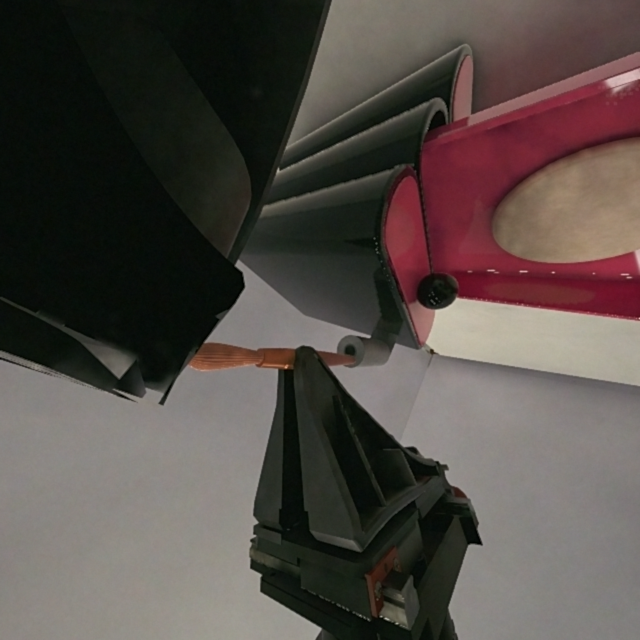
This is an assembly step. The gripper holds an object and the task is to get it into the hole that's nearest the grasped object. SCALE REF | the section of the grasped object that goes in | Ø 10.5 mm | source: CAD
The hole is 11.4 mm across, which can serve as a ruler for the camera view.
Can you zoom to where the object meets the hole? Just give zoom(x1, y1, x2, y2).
zoom(310, 310, 410, 410)
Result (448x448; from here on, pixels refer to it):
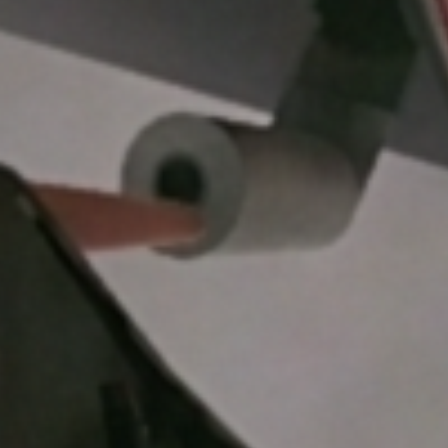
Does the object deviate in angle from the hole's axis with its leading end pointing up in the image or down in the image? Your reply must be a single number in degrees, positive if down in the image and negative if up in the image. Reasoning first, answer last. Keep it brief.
Leading end at (194,223)
30 mm back along its center line: (102,221)
If it were straight, that would be at (102,224)
The difference has a component of 2.6 px up in the image
At about 6.14 px/mm, that's 2.6 / 6.14 = 0.4 mm
Its rear end leans asin(0.4 / 30) = 1° that way, so its leading end points down in the image
Answer: +1
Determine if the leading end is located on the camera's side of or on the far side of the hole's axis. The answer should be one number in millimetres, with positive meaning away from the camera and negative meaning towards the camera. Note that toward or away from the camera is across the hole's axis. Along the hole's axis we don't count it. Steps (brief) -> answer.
Leading end at (194,223), hole at (178,184)
Gap along the axis ≈ 1.0 mm
Pushed straight in, it lands at (196,223)
Its miss has a component of 18.0 px towards the camera
Scale that way ≈ 4.48 px/mm
Offset = 18.0 / 4.48 = 4.0 mm
Answer: -4.0
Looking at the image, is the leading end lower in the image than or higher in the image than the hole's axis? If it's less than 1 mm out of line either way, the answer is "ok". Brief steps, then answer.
Leading end at (194,223), hole at (178,184)
Gap along the axis ≈ 1.0 mm
Pushed straight in, it lands at (196,223)
Its miss has a component of 38.2 px down in the image
Scale that way ≈ 5.2 px/mm
Offset = 38.2 / 5.2 = 7.3 mm
Answer: lower
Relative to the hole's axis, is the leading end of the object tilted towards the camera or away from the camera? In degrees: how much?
0°
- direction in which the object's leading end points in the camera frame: [0.64, 0.17, 0.75]
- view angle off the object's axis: 30°
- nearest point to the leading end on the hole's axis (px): (176,184)
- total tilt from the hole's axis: 1°
